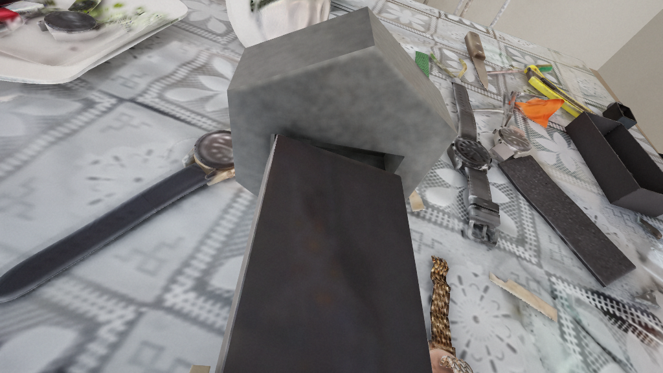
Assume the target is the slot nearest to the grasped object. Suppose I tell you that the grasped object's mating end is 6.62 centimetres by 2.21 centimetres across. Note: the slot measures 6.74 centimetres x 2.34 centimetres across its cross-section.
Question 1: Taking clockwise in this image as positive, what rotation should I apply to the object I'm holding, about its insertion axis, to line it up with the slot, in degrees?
-11.0°
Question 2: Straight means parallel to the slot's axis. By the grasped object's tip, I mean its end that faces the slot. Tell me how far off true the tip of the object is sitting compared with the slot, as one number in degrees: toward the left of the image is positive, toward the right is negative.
-2.4°
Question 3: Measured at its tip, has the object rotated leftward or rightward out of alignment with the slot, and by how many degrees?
Rightward, 2.4°
